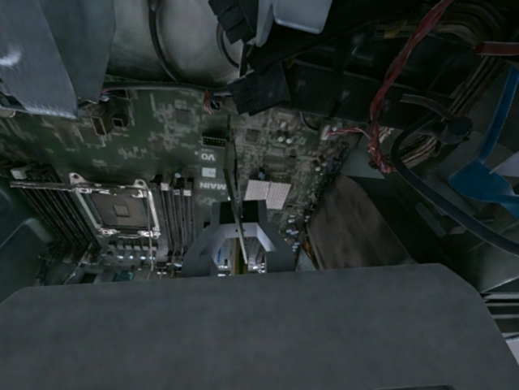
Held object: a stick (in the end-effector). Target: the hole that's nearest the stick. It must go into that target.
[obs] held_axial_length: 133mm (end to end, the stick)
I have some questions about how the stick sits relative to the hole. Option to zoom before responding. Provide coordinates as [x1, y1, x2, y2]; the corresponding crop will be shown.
[150, 100, 360, 310]
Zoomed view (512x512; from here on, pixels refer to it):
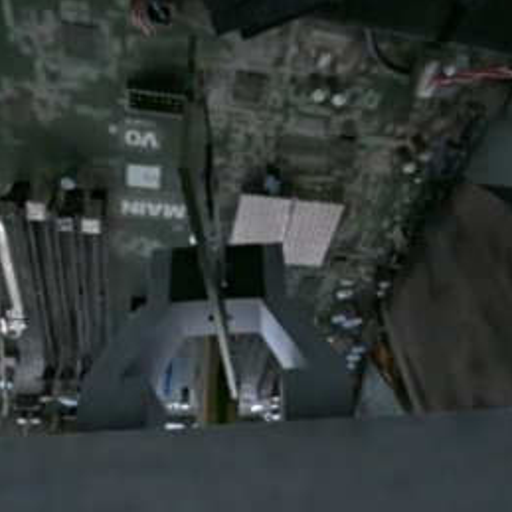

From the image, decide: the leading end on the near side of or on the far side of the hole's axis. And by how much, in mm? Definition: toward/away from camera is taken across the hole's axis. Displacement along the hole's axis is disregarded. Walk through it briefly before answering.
Leading end at (235, 357), hole at (222, 393)
Gap along the axis ≈ 33.3 mm
Pushed straight in, it lands at (223, 399)
Its miss has a component of 5.6 px to the near side
Scale that way ≈ 2.14 px/mm
Offset = 5.6 / 2.14 = 2.6 mm
=> near side, 2.6 mm

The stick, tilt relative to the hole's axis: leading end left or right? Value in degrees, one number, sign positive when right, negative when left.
8

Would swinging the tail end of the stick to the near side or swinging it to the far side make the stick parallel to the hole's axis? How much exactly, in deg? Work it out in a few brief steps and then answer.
Leading end at (235, 357)
50 mm back along its center line: (225, 304)
If it were straight, that would be at (259, 272)
The difference has a component of 34.8 px to the near side
At about 2.47 px/mm, that's 34.8 / 2.47 = 14.1 mm
Its tail end leans asin(14.1 / 50) = 16° that way, so its leading end points to the far side
=> far side, 16 degrees
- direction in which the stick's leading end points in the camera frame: [0.01, 0.53, 0.85]
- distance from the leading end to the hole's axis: 2.8 mm
